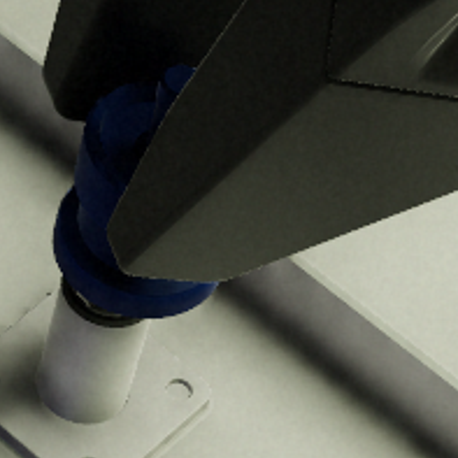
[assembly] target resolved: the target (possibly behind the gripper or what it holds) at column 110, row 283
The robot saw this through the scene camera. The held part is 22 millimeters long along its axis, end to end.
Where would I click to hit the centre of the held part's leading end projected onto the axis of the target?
(122, 240)

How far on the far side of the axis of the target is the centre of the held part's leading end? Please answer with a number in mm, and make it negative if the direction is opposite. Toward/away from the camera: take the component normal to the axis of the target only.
-1

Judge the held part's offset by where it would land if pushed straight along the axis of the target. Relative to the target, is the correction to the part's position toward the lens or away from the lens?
Away from the lens

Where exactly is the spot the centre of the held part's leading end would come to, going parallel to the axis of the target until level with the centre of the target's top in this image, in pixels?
(124, 295)

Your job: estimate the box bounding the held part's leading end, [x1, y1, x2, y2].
[51, 184, 223, 322]

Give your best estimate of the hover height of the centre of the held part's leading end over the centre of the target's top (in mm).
6 mm

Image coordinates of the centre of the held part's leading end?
(137, 252)

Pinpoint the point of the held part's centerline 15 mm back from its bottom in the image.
(168, 136)

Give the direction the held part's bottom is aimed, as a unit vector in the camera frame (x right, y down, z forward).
[-0.08, 0.63, 0.77]
